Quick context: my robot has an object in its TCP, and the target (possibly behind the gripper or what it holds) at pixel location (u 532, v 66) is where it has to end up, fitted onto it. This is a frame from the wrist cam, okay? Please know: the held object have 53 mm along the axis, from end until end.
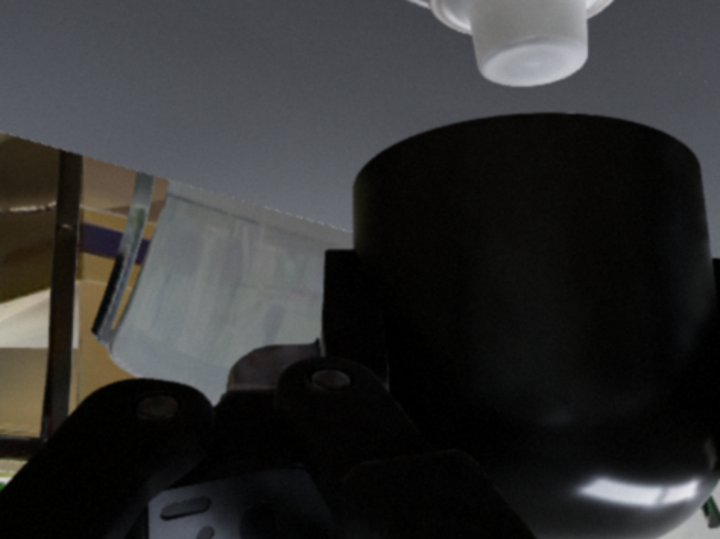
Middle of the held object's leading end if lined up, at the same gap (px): (547, 194)
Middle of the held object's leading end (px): (522, 189)
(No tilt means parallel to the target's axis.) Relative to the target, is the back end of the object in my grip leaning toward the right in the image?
No
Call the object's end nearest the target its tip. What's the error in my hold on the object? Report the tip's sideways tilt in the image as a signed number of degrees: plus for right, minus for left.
2°
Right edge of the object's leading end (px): (700, 176)
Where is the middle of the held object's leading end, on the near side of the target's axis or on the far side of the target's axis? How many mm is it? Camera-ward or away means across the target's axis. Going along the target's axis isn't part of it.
Near side, 3.8 mm
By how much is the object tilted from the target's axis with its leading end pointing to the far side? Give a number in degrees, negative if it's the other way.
4
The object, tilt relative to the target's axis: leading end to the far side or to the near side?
Far side
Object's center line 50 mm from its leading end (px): (544, 528)
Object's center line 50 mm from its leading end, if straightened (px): (557, 530)
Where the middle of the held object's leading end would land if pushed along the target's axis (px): (508, 59)
